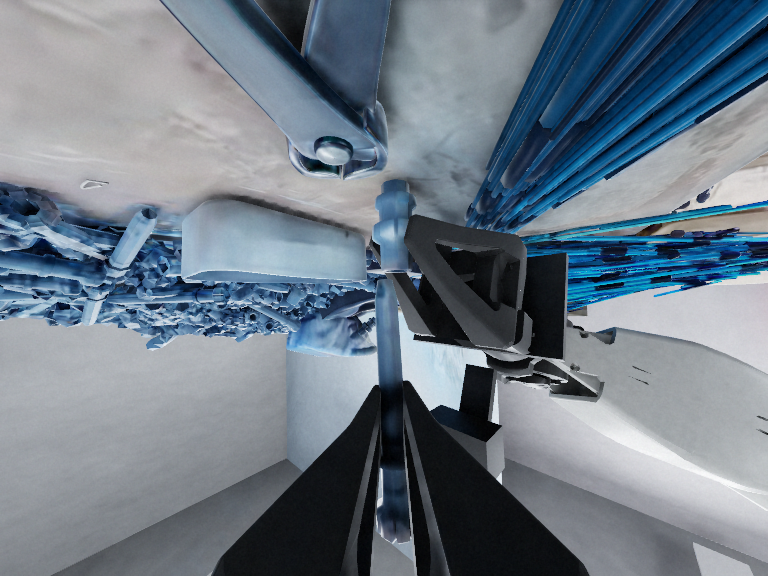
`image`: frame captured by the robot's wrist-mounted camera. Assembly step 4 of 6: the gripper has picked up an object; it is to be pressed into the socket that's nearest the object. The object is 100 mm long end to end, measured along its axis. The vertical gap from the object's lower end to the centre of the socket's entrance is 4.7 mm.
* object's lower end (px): [384, 280]
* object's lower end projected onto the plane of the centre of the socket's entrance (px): [384, 270]
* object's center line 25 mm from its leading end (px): [388, 335]
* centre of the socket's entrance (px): [396, 271]
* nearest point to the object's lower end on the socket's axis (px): [397, 280]
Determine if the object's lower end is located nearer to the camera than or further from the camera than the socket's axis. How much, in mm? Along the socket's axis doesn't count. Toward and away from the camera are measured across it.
Unclear from this view: probably between 9.0 mm nearer and 9.0 mm further. A closer look or another angle would help.
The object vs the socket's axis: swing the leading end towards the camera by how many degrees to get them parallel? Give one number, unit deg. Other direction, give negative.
+6
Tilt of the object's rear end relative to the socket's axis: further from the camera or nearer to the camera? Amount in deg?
nearer, 6°
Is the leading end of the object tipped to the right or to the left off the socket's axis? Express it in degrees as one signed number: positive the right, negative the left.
-2
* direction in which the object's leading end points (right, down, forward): [-0.06, -0.99, 0.16]
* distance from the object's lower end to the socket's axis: 7.9 mm
